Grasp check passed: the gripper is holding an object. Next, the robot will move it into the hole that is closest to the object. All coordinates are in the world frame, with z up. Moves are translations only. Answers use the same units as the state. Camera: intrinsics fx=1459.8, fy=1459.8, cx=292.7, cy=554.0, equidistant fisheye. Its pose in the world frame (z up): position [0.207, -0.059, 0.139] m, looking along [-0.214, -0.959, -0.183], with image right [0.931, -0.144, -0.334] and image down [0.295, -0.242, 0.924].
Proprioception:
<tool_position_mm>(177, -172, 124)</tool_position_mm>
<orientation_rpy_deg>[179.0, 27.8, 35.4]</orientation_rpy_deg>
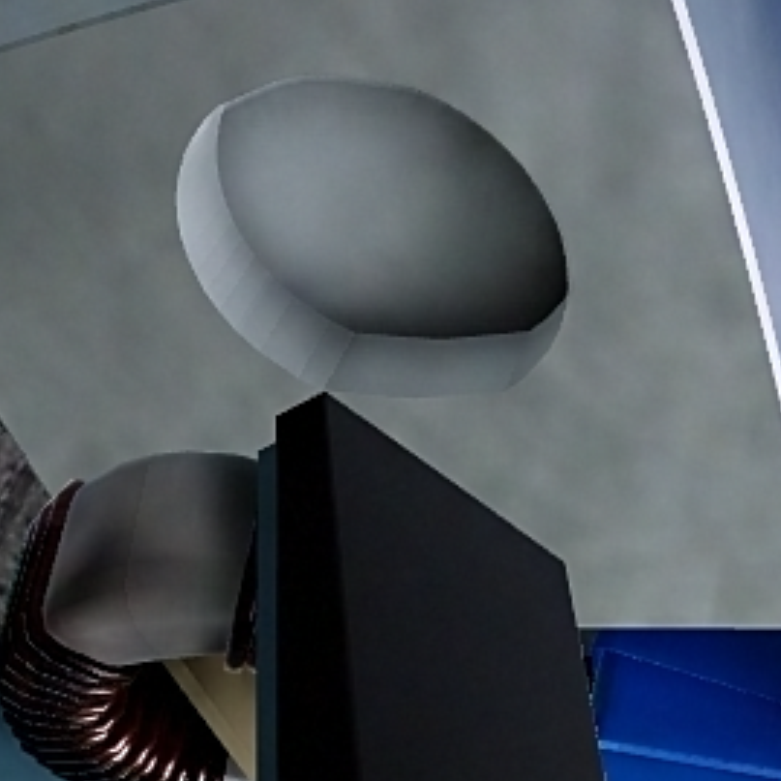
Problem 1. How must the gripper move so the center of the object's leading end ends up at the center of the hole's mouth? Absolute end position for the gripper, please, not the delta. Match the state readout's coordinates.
(174, -186, 87)
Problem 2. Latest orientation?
[179.0, 27.8, 35.4]
